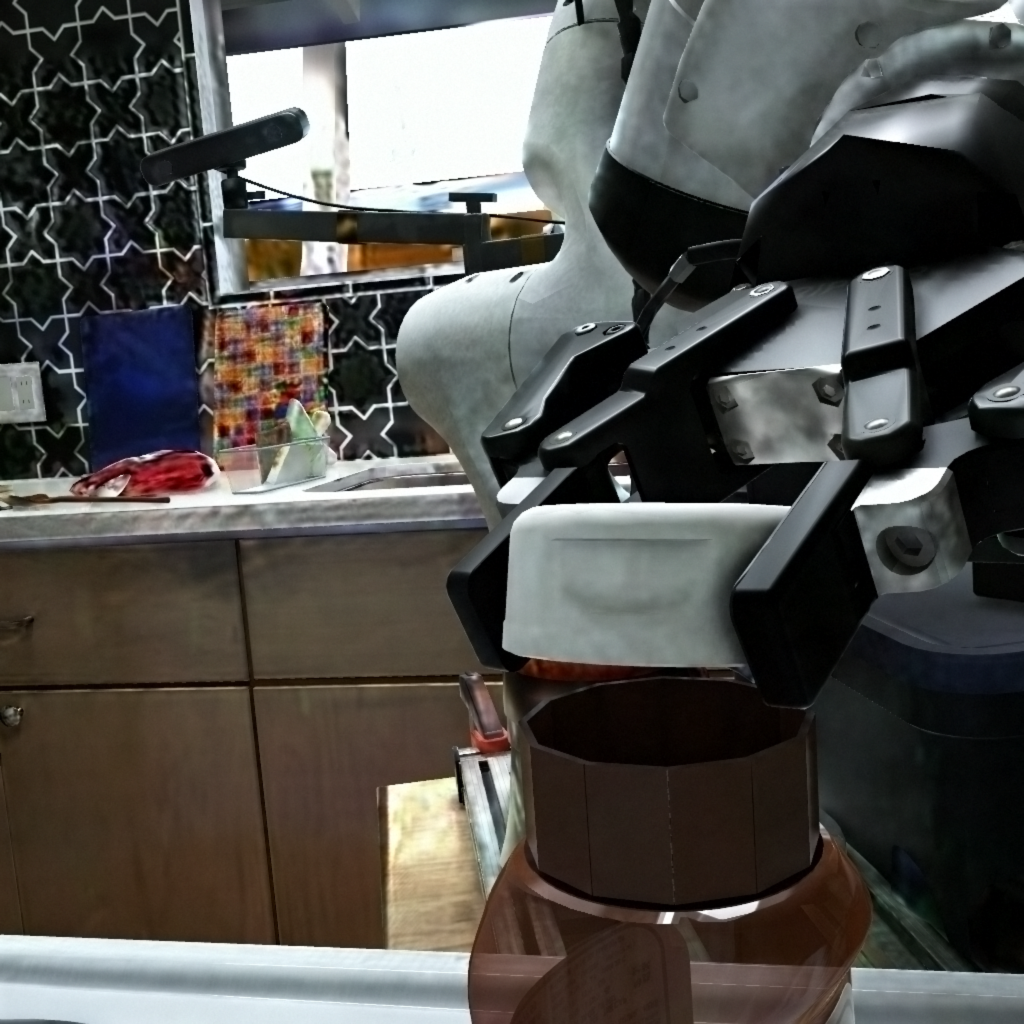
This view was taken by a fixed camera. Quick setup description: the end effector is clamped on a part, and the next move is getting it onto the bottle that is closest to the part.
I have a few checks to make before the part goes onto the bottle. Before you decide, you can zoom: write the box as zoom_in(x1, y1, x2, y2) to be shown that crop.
zoom_in(530, 410, 1010, 890)
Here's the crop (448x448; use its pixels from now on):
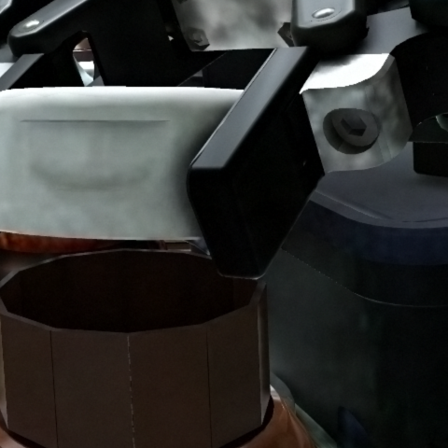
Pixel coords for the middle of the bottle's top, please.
[125, 286]
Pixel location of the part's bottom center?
[123, 224]
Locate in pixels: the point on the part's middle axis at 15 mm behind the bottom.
[123, 141]
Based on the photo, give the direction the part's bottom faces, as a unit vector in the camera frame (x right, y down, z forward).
[-0.01, 1.00, -0.03]
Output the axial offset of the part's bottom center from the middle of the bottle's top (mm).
8.9
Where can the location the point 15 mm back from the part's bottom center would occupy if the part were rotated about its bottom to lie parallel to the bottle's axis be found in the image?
[118, 142]
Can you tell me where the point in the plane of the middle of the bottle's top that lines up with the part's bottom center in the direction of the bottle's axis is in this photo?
[126, 271]
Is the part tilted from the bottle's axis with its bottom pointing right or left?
Left
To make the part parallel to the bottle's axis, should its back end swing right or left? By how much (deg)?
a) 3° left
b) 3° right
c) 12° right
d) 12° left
a
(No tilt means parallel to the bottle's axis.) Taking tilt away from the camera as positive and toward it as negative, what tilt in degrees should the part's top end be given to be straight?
-9°
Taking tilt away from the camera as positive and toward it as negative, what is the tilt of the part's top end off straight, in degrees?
+9°
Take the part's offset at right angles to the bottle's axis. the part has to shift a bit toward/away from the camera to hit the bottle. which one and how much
toward, 8.3 mm
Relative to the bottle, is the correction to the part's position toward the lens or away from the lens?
Toward the lens
